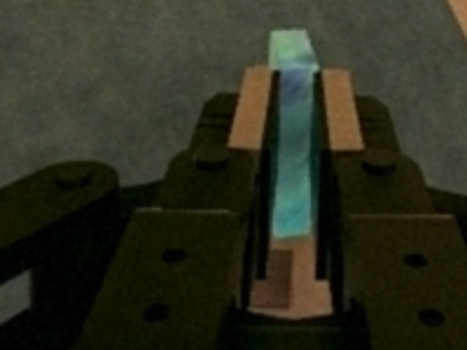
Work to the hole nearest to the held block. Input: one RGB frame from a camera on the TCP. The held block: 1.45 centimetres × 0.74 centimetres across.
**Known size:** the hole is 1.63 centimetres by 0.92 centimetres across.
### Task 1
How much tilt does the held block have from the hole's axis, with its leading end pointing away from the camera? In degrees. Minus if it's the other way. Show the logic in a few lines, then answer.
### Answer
If it were straight, the held block would be seen about 47° from end-on
It's seen about 47° from end-on
Its rear end leans 47 - 47 = 0°
Answer: 0

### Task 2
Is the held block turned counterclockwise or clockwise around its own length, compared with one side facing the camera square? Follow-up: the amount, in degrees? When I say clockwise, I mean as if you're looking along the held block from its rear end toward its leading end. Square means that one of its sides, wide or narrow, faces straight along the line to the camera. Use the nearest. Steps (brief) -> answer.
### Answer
Across its leading end, its midline runs from (269, 214) to (302, 210)
Square to the camera, that would run from (269, 212) to (303, 213)
So it's rolled about 12° counterclockwise
Answer: Counterclockwise, 12°

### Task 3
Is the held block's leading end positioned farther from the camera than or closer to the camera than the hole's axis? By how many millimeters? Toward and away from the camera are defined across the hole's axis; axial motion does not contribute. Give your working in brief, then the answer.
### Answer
Leading end at (286, 212), hole at (272, 277)
Gap along the axis ≈ 14.1 mm
Pushed straight in, it lands at (282, 260)
Its miss has a component of 17.4 px farther from the camera
Scale that way ≈ 3.56 px/mm
Offset = 17.4 / 3.56 = 4.9 mm
Answer: Farther, 4.9 mm

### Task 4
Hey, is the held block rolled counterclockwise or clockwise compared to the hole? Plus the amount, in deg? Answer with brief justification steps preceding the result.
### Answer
Across its leading end, its midline runs from (269, 214) to (302, 210)
Matched to the hole, that would run from (269, 212) to (303, 213)
So it's rolled about 10° counterclockwise
Answer: Counterclockwise, 10°

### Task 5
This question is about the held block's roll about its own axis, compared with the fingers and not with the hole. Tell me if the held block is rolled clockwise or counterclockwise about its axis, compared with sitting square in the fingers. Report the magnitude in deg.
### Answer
Counterclockwise, 11°

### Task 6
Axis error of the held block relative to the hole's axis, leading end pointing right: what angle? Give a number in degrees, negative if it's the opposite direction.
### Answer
1

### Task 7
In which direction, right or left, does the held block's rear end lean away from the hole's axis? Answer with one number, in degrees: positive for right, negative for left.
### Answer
-1
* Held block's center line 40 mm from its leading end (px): (293, 56)
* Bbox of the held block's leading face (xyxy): [264, 188, 309, 239]
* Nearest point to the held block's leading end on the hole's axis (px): (276, 228)
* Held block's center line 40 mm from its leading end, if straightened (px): (298, 57)
